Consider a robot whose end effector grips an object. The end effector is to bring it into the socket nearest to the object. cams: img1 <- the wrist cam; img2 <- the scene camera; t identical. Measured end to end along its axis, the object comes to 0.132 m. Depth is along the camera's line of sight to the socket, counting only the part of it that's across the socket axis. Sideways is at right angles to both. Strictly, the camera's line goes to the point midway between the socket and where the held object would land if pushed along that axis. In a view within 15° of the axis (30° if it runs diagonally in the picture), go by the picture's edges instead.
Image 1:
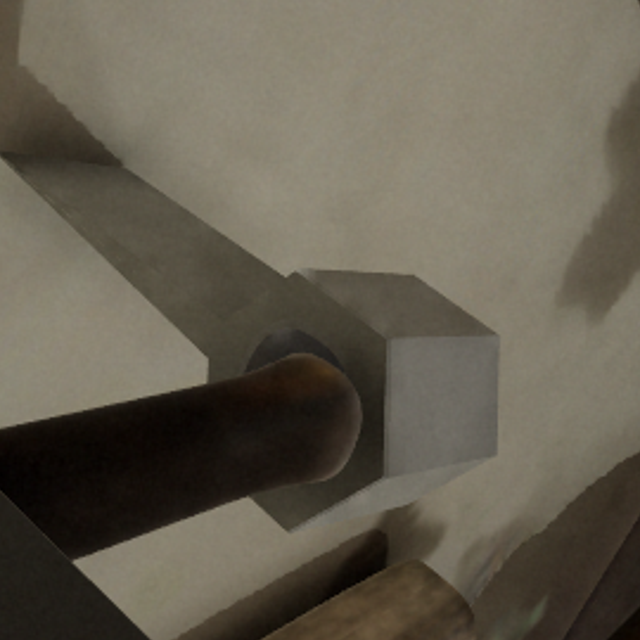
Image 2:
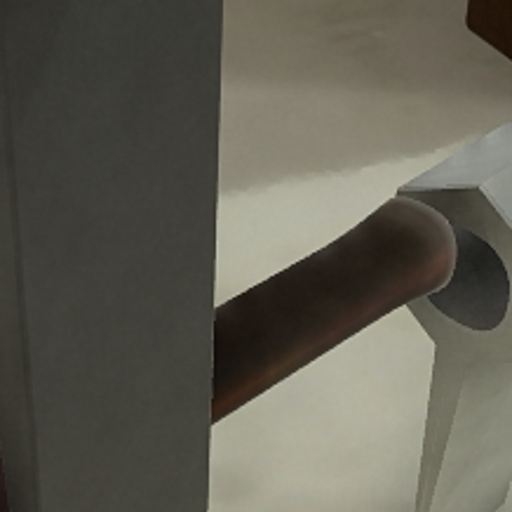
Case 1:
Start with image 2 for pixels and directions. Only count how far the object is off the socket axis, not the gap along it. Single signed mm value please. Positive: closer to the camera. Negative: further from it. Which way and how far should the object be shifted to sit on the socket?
-3
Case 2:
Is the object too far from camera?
No
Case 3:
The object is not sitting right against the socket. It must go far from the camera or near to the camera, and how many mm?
Far from the camera, by 3 mm.
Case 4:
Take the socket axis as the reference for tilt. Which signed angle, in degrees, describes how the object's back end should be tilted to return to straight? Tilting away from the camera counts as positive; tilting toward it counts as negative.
+6.0°
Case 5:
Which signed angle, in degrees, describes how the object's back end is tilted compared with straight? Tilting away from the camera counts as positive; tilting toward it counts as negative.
-6.0°
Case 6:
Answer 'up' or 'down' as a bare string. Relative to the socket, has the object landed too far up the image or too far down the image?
up
